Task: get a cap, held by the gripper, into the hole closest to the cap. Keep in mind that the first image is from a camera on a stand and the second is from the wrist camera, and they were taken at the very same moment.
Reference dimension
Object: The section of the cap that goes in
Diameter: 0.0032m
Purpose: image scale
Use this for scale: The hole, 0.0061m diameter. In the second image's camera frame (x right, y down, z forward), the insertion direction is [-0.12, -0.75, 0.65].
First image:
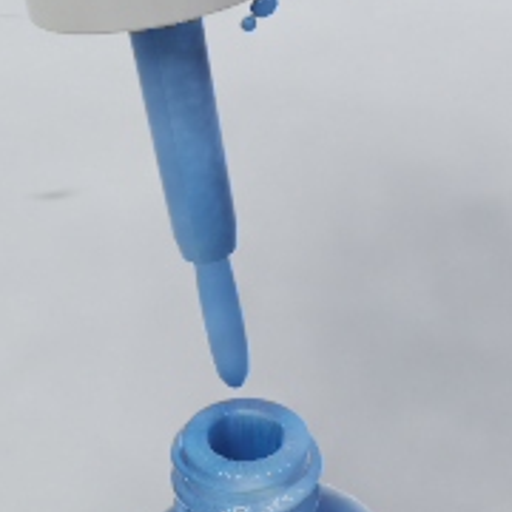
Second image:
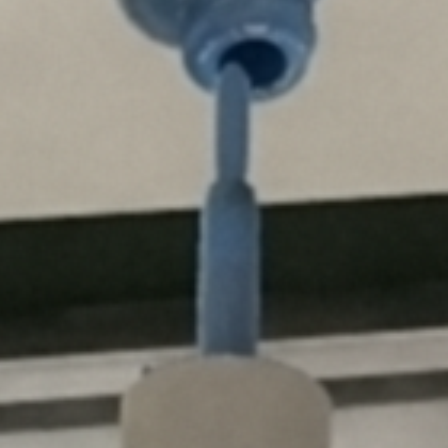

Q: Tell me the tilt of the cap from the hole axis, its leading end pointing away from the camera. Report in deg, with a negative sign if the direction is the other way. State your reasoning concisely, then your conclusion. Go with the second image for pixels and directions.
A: Leading end at (233, 67)
30 mm back along its center line: (227, 360)
If it were straight, that would be at (266, 332)
The difference has a component of 27.0 px farther from the camera
At about 7.59 px/mm, that's 27.0 / 7.59 = 3.6 mm
Its rear end leans asin(3.6 / 30) = 7° that way, so its leading end points closer to the camera
So: -7
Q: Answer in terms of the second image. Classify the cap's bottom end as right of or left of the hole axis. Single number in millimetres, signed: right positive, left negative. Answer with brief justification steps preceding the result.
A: Leading end at (233, 67), hole at (252, 65)
Gap along the axis ≈ 2.9 mm
Pushed straight in, it lands at (230, 45)
Its miss has a component of 18.8 px left
Scale that way ≈ 11.02 px/mm
Offset = 18.8 / 11.02 = 1.7 mm
So: -1.7
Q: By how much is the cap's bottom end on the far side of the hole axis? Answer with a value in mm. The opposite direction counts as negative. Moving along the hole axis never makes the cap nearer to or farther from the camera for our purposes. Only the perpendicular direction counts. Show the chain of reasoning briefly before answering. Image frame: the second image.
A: The second image: leading end at (233, 67), hole at (252, 65)
The first image: leading end at (235, 382), hole at (245, 434)
Let g be the gap along the axis, d the offset away from the second image's camera, and s the offset to the right in the second image
s ≈ -1.7 mm
In the second image it looks 0.0 mm out along the axis: 0.7 g + 0.71 d = 0.0
In the first image it looks 4.3 mm out along the axis: 0.77 g - 0.6 d - 0.2 s = 4.3
Solving: g = 2.9 mm, d = -2.9 mm
So: -2.9
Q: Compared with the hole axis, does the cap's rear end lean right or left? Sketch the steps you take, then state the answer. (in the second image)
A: Leading end at (233, 67)
30 mm back along its center line: (227, 360)
If it were straight, that would be at (266, 332)
The difference has a component of 42.3 px left
At about 12.52 px/mm, that's 42.3 / 12.52 = 3.4 mm
Its rear end leans asin(3.4 / 30) = 7° that way, so its leading end points right
So: left
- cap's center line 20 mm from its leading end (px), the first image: (193, 173)
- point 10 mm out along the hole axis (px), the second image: (262, 144)
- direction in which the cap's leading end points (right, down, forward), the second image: [-0.01, -0.83, 0.55]
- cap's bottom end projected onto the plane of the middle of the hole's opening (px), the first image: (236, 410)
